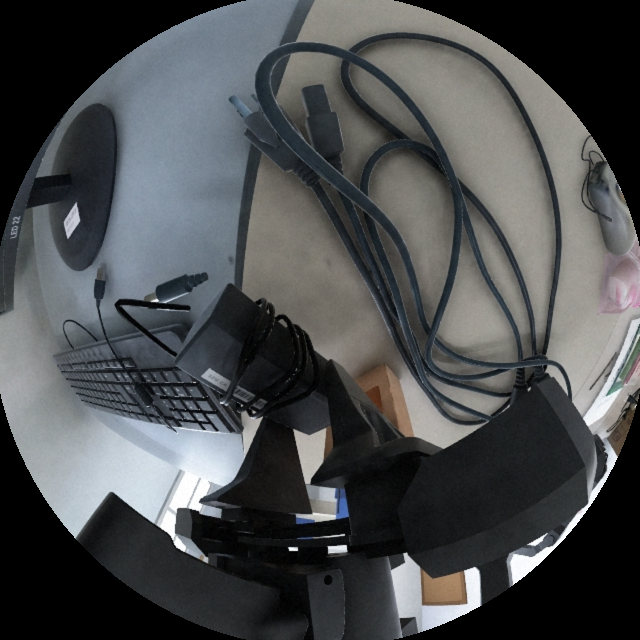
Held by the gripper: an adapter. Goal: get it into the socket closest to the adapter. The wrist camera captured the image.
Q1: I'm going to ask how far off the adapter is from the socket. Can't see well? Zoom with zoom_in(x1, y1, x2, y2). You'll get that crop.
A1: zoom_in(120, 170, 500, 550)
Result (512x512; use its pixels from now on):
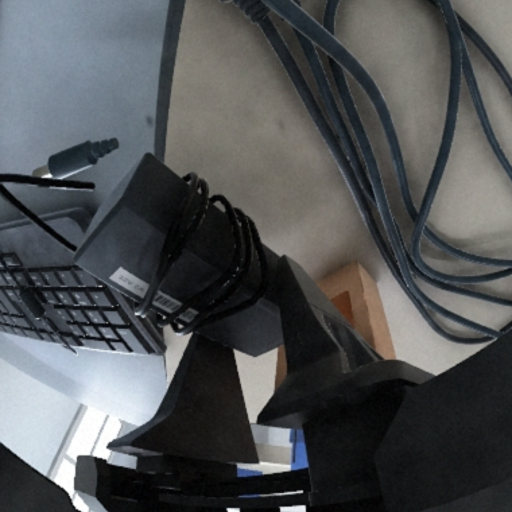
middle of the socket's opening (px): [319, 328]
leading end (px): [281, 318]
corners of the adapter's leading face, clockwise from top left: [251, 308], [307, 275], [320, 328], [254, 359]
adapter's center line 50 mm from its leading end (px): [198, 268]
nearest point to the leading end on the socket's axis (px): [291, 304]
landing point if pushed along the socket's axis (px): [310, 341]
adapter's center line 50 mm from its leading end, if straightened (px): [203, 249]

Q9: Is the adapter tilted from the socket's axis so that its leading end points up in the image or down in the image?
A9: up

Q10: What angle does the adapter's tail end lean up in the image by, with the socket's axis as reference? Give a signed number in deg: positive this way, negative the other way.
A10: -7

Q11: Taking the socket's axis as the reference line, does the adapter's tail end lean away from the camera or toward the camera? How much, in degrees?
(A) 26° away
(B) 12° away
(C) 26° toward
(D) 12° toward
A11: D

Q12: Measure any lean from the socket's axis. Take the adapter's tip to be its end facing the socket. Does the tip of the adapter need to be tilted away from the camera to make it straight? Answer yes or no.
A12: no
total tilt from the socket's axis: 14°
